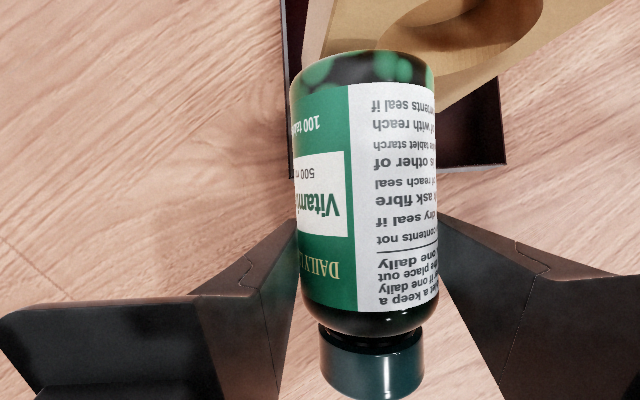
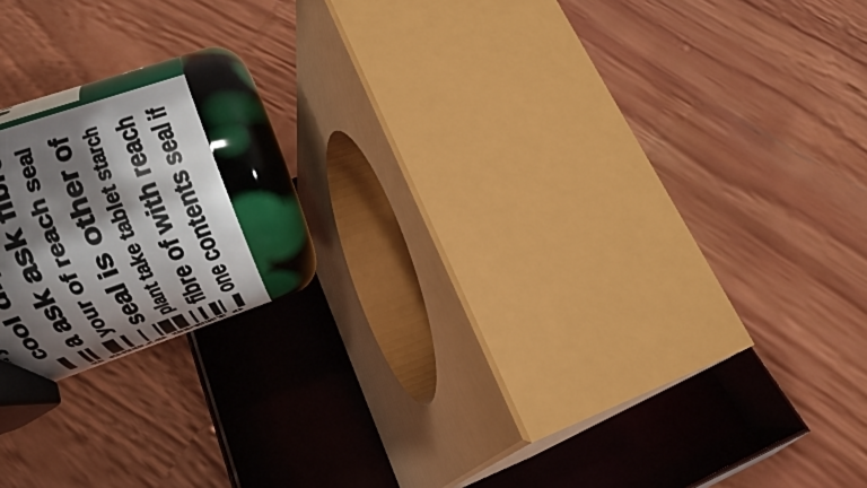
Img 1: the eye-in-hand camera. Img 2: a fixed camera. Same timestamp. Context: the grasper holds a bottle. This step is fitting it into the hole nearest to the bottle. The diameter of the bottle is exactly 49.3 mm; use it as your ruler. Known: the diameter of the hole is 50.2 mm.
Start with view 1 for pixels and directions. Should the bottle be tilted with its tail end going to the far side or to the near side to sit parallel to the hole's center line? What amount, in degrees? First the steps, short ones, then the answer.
If it were straight, the bottle would be seen about 64° from end-on
It's seen about 70° from end-on
Its tail end leans 70 - 64 = 6° to the far side, so its leading end points to the near side
=> near side, 6 degrees
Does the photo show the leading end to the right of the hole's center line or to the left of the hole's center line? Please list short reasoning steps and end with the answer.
Leading end at [358, 76], hole at [448, 42]
Gap along the axis ≈ 7.4 mm
Pushed straight in, it lands at [356, 56]
Its miss has a component of 94.0 px left
Scale that way ≈ 3.08 px/mm
Offset = 94.0 / 3.08 = 30.5 mm
=> left
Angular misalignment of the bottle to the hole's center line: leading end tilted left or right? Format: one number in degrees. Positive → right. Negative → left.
3
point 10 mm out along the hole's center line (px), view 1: [451, 71]
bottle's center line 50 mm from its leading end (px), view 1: [364, 216]
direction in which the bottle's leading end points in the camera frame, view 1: [-0.05, -1.00, -0.06]
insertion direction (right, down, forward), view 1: [-0.07, -1.00, 0.04]
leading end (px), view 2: [281, 163]
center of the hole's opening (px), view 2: [376, 269]
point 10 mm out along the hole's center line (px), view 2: [322, 287]
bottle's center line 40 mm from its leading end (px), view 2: [74, 233]
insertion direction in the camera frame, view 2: [0.91, -0.30, 0.29]
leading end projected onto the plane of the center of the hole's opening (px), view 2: [316, 153]
